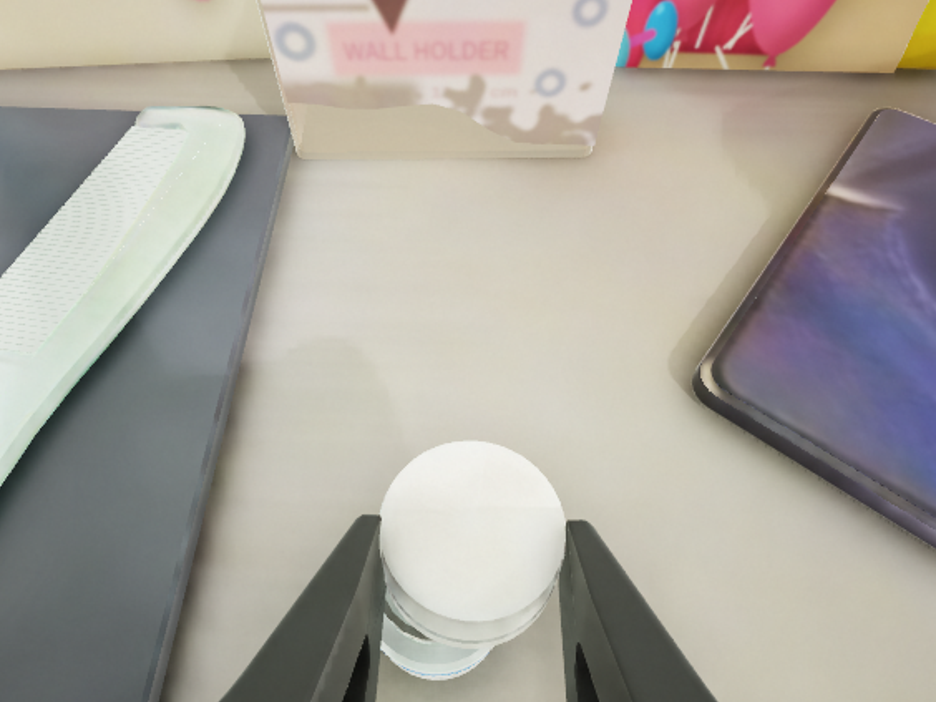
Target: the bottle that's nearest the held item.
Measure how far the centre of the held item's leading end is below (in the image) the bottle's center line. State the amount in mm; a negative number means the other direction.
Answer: -1.2
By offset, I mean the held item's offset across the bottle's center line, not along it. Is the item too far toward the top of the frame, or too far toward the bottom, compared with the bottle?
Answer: Too far toward the top
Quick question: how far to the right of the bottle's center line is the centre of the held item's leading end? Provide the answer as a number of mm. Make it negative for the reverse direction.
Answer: 5.3
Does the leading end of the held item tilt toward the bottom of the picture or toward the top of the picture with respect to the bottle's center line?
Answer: Down
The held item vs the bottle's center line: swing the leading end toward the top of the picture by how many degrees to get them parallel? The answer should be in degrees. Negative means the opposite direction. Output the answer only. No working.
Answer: 7
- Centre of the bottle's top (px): (435, 571)
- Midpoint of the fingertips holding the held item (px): (472, 545)
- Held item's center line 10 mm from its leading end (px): (471, 526)
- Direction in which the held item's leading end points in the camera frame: [-0.01, 0.64, 0.77]
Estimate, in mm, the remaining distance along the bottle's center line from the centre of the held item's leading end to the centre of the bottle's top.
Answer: Can't tell exactly from nearly end-on: roughly 4 to 15 mm. A look from the side would settle it.
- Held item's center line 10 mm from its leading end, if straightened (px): (471, 535)
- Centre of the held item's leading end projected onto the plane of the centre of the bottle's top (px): (467, 563)
